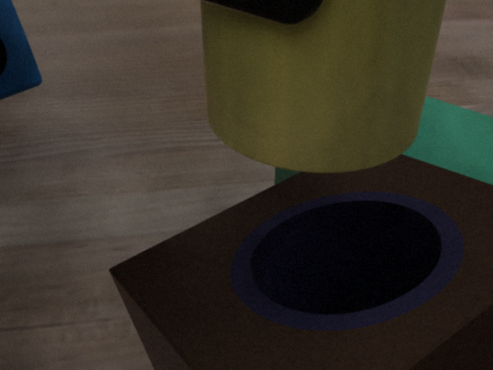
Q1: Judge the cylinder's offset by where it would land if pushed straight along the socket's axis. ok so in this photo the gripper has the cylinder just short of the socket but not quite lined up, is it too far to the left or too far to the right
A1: too far to the left
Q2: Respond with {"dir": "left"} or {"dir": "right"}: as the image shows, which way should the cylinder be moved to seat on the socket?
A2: {"dir": "right"}
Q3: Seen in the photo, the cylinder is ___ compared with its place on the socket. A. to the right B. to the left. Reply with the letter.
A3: B
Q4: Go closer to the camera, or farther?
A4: Farther.
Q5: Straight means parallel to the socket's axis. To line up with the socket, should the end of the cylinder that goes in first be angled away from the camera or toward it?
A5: toward
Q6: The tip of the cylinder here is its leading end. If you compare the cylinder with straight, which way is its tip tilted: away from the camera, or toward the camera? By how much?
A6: Away from the camera, 8 degrees
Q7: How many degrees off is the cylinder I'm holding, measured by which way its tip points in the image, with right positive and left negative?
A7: -13°
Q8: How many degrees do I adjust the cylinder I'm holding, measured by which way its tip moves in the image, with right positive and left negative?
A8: 13°
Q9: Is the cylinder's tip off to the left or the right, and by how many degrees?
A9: The left, 13°
